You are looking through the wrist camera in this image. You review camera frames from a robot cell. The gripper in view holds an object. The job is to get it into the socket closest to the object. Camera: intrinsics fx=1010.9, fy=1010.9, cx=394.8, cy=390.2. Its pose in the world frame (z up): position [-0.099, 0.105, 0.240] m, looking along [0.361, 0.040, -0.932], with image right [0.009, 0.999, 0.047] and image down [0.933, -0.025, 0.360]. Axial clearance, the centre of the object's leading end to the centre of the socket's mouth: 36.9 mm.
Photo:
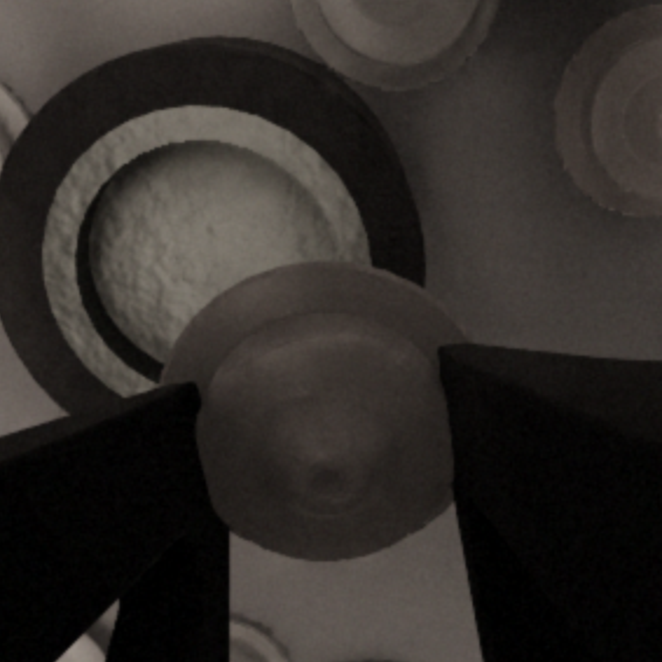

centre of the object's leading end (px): (326, 412)
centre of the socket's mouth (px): (208, 274)
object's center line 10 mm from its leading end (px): (328, 473)
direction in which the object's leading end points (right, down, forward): [-0.07, -0.45, 0.89]
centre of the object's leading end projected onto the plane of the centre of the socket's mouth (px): (331, 296)
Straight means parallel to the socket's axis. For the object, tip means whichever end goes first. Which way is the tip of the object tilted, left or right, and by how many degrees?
Left, 3 degrees
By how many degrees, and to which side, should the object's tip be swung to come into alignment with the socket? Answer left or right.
3 degrees, right
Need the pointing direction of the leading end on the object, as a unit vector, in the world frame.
[-0.10, -0.03, -0.99]
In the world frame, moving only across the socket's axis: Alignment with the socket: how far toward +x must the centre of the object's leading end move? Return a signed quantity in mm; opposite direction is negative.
-3.0
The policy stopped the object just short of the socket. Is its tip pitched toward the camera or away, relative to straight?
Its tip is pitched toward the camera.
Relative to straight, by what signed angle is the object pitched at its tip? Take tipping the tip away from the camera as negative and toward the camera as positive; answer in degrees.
+5°
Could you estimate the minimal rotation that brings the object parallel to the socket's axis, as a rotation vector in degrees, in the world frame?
[2, -6, 0]
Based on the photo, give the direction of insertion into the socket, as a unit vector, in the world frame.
[0.00, 0.00, -1.00]
